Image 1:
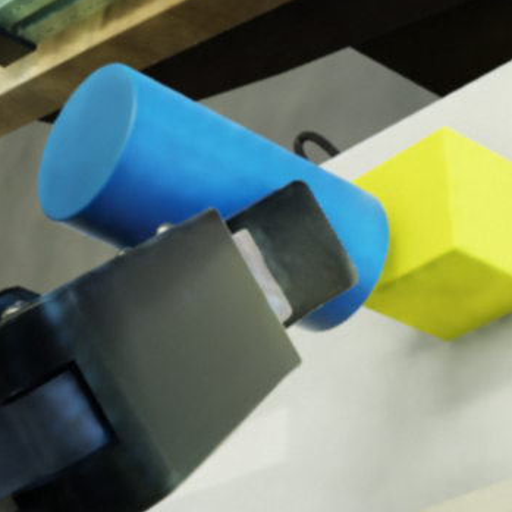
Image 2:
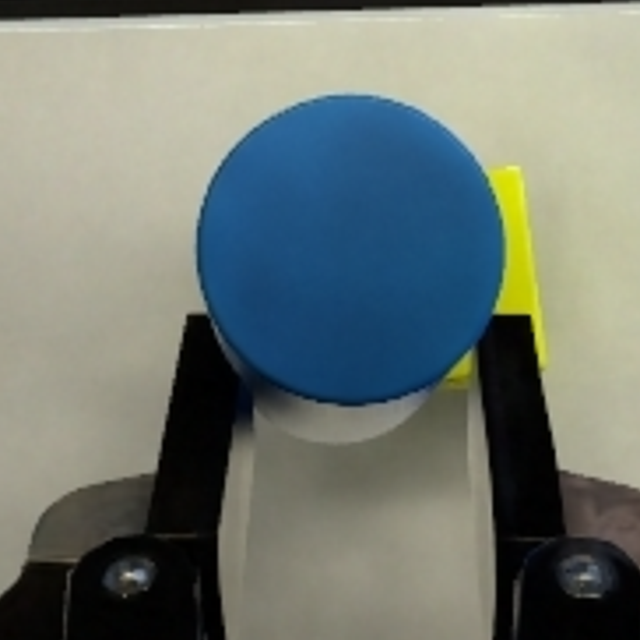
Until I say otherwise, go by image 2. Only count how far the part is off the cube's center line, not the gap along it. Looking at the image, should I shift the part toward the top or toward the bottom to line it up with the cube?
Shift it toward the top of the image.
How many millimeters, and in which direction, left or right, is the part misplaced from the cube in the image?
13.5 mm, left
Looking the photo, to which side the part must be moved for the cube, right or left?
Right
